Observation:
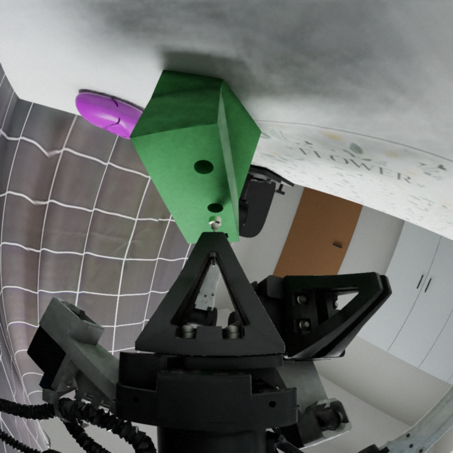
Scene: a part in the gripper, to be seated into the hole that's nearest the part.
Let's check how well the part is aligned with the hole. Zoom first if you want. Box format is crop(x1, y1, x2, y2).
crop(170, 170, 270, 270)
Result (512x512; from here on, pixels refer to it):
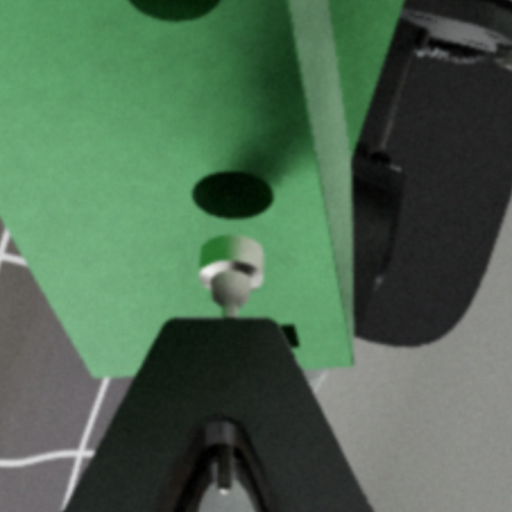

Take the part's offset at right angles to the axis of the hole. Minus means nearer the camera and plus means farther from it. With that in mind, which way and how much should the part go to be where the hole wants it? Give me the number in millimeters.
-1.6 mm
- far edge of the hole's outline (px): [231, 219]
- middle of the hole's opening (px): [232, 195]
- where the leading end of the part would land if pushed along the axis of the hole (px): [234, 202]
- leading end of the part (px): [232, 252]

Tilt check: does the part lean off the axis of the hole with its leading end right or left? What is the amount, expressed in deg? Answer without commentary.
left, 0.8°
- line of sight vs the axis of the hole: 54.0°
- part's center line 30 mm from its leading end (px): [225, 461]
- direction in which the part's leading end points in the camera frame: [0.00, -0.85, 0.52]
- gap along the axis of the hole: 8.2 mm
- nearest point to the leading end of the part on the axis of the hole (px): [230, 246]
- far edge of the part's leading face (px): [231, 269]
